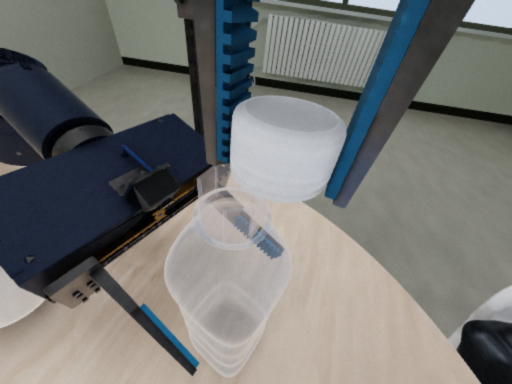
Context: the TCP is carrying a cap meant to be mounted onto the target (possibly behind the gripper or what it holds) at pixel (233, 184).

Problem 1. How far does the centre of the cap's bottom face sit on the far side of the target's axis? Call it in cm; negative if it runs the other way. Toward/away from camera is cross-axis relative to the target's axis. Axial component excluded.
0.00

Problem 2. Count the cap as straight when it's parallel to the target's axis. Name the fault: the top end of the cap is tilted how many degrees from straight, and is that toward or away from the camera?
5 degrees away from the camera

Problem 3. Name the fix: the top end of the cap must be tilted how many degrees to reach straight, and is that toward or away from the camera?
5 degrees toward the camera

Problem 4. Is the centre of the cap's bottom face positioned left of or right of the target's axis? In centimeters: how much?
1.50 cm right

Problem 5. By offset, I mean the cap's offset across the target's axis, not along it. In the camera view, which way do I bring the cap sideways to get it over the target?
To the left
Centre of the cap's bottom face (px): [277, 174]
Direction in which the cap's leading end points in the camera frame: [-0.12, 0.77, 0.63]
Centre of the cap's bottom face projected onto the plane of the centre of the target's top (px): [273, 190]
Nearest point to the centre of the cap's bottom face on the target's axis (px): [234, 168]
